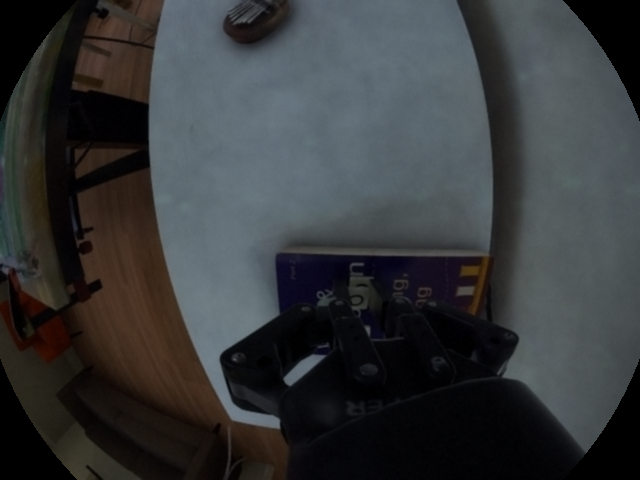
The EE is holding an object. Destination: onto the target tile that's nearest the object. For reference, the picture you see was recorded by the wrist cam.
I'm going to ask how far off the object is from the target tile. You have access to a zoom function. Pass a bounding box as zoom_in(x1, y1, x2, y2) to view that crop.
zoom_in(300, 240, 400, 340)
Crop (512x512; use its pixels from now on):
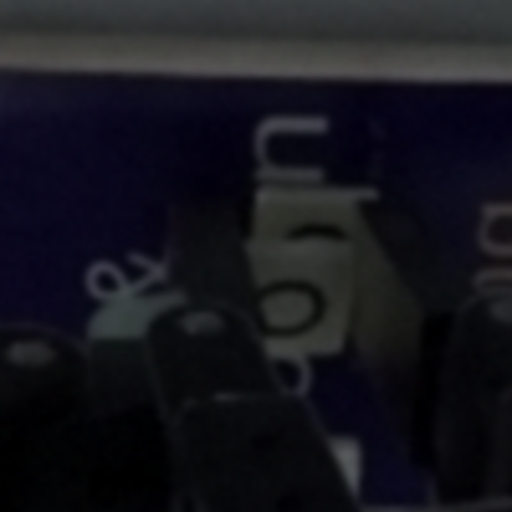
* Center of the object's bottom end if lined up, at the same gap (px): (320, 282)
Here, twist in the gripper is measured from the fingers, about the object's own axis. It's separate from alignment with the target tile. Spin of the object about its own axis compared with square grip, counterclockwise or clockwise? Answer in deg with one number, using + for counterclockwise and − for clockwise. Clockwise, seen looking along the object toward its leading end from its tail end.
-0.4
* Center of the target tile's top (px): (316, 254)
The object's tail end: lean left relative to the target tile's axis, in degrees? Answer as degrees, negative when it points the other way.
-4.3
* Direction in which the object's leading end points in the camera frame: [0.00, -0.42, 0.91]
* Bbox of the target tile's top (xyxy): [250, 195, 384, 310]
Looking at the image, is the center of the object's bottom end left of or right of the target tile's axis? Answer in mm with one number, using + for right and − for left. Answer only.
-5.6
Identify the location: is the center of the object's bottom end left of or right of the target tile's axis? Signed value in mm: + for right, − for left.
-5.6
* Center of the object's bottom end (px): (282, 290)
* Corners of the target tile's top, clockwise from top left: (256, 195), (384, 198), (373, 310), (250, 308)
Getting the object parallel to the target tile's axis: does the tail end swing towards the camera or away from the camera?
Towards
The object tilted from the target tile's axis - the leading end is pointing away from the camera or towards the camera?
Towards
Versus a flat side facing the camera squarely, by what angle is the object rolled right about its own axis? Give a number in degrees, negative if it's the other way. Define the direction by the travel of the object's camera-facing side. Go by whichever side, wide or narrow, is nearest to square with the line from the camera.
+14.8
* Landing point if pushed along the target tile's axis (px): (280, 262)
